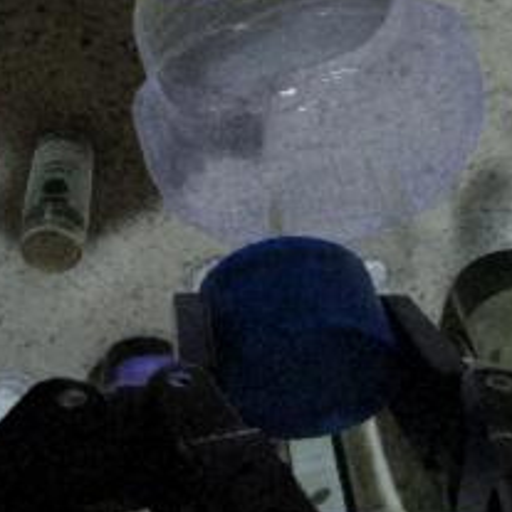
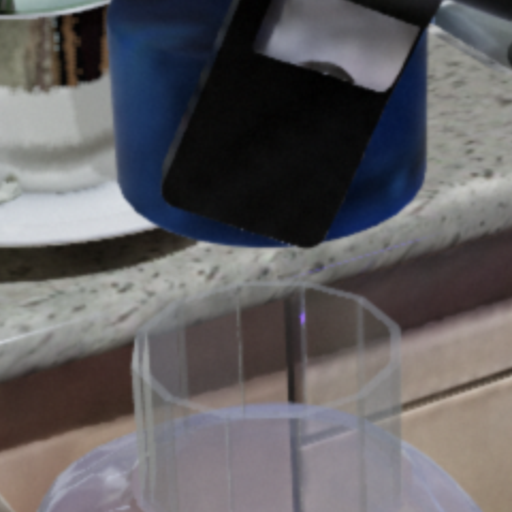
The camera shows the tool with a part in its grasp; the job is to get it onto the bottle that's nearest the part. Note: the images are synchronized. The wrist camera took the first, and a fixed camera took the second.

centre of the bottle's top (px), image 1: [349, 256]
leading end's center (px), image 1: [281, 295]
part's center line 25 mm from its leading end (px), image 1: [302, 384]
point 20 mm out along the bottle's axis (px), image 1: [368, 317]
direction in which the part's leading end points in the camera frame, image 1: [-0.01, -0.67, 0.75]
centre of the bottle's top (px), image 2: [265, 346]
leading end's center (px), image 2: [271, 178]
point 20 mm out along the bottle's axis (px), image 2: [259, 212]
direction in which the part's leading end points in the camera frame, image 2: [0.07, 0.85, 0.52]
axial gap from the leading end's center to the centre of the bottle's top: 14.9 mm
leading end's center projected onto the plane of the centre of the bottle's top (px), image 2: [274, 273]
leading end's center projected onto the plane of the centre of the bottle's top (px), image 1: [272, 251]
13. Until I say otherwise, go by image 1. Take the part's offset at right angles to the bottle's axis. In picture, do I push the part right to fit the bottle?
Yes
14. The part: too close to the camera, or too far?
Too close
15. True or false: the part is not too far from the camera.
True
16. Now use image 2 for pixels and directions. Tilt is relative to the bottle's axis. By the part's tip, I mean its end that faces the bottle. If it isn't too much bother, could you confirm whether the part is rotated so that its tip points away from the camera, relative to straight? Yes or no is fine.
Yes
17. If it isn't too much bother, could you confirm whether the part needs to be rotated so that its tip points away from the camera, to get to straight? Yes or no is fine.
No
